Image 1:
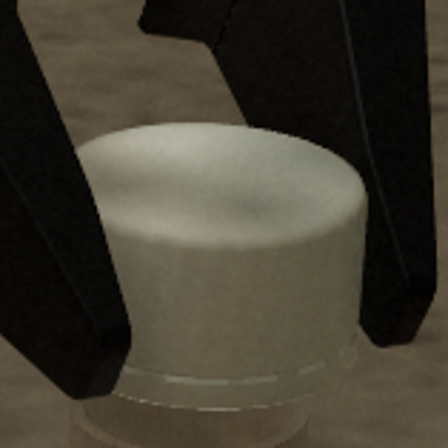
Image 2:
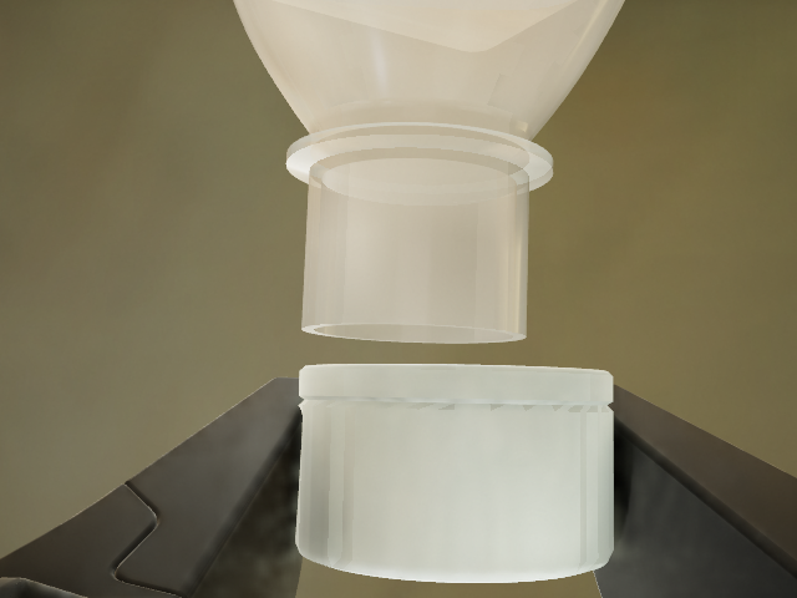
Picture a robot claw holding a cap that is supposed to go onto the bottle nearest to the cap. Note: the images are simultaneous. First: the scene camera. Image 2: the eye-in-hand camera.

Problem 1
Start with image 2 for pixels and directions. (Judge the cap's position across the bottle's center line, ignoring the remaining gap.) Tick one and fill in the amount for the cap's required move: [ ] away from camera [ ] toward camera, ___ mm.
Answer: Away from camera, 5.0 mm
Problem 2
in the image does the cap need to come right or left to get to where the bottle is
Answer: left
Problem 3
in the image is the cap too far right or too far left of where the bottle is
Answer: too far right
